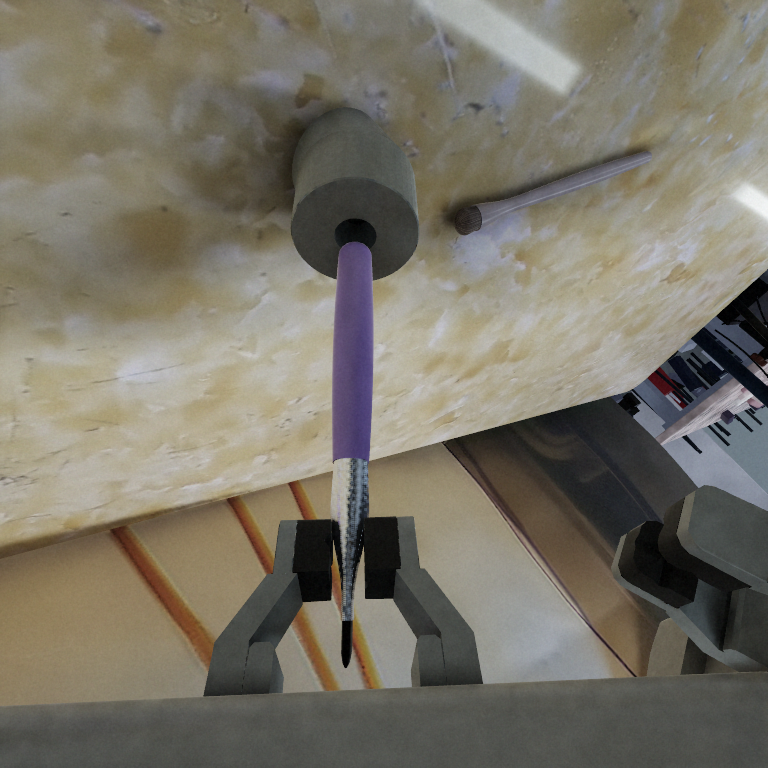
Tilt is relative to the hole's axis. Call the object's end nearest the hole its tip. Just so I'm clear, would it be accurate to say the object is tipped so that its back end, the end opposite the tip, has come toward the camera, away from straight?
No
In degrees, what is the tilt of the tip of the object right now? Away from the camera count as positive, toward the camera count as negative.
-9.1°
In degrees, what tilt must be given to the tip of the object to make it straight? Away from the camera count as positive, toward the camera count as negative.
+9.1°
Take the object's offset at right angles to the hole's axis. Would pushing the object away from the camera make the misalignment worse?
No
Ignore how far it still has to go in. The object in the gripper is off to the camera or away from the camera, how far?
To the camera, 5 mm.
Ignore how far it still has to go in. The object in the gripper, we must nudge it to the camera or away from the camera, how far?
Away from the camera, 5 mm.
